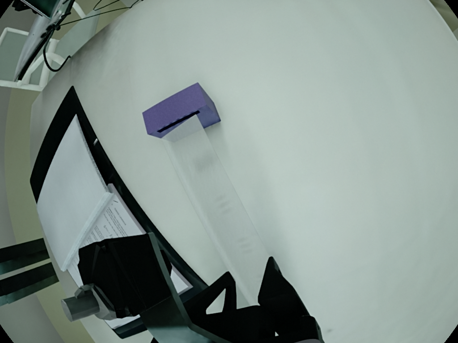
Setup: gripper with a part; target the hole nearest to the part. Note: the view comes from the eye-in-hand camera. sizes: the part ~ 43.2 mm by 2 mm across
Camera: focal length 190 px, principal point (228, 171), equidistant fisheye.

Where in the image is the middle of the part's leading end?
(177, 127)
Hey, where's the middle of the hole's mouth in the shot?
(178, 121)
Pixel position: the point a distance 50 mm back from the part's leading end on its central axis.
(200, 173)
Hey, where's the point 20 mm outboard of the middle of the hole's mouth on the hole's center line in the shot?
(183, 139)
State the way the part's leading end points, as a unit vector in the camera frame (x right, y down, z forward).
[-0.46, -0.89, 0.07]
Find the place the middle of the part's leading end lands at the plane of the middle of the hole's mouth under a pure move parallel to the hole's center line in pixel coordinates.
(175, 120)
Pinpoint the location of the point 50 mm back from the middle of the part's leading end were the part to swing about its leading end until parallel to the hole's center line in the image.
(194, 176)
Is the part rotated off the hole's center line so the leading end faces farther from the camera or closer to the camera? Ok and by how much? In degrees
farther, 1°
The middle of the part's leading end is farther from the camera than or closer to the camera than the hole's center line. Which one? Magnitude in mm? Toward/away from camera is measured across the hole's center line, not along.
Can't tell exactly from this view: probably between 10.0 mm closer and 1.0 mm farther. I'd look again from closer, or from another side.
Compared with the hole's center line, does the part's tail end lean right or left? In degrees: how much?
right, 7°
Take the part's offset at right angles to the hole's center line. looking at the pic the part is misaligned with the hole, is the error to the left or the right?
to the left
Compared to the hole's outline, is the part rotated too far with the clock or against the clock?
against
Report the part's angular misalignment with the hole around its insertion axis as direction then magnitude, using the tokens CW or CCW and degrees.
CCW 4
